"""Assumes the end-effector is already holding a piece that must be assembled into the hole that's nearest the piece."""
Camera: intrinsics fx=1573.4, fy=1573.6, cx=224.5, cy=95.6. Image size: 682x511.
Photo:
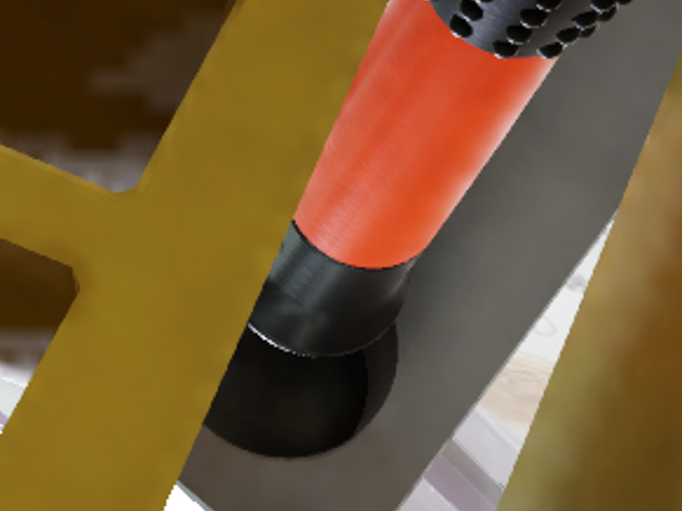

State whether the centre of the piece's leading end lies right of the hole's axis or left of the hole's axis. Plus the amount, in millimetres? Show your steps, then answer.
Leading end at (311, 270), hole at (282, 339)
Gap along the axis ≈ 1.4 mm
Pushed straight in, it lands at (308, 275)
Its miss has a component of 26.6 px right
Scale that way ≈ 11.8 px/mm
Offset = 26.6 / 11.8 = 2.3 mm
Answer: 2.3 mm right

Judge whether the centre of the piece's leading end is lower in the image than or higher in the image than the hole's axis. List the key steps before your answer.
Leading end at (311, 270), hole at (282, 339)
Gap along the axis ≈ 1.4 mm
Pushed straight in, it lands at (308, 275)
Its miss has a component of 65.0 px up in the image
Scale that way ≈ 11.58 px/mm
Offset = 65.0 / 11.58 = 5.6 mm
Answer: higher

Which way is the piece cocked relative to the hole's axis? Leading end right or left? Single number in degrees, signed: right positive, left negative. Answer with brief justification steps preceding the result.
Leading end at (311, 270)
30 mm back along its center line: (413, 117)
If it were straight, that would be at (395, 131)
The difference has a component of 19.1 px right
At about 14.69 px/mm, that's 19.1 / 14.69 = 1.3 mm
Its back end leans asin(1.3 / 30) = 2° that way, so its leading end points left
Answer: -2

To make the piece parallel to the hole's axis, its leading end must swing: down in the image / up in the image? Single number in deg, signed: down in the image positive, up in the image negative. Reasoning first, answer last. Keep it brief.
Leading end at (311, 270)
30 mm back along its center line: (413, 117)
If it were straight, that would be at (395, 131)
The difference has a component of 16.0 px up in the image
At about 13.83 px/mm, that's 16.0 / 13.83 = 1.2 mm
Its back end leans asin(1.2 / 30) = 2° that way, so its leading end points down in the image
Answer: -2

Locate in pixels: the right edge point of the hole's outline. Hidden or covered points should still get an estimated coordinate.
(398, 343)

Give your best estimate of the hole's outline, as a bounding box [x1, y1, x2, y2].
[165, 228, 398, 457]

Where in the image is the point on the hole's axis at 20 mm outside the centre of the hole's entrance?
(330, 264)

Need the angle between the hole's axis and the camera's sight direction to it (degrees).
18

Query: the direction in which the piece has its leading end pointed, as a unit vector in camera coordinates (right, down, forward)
[-0.18, 0.44, 0.88]
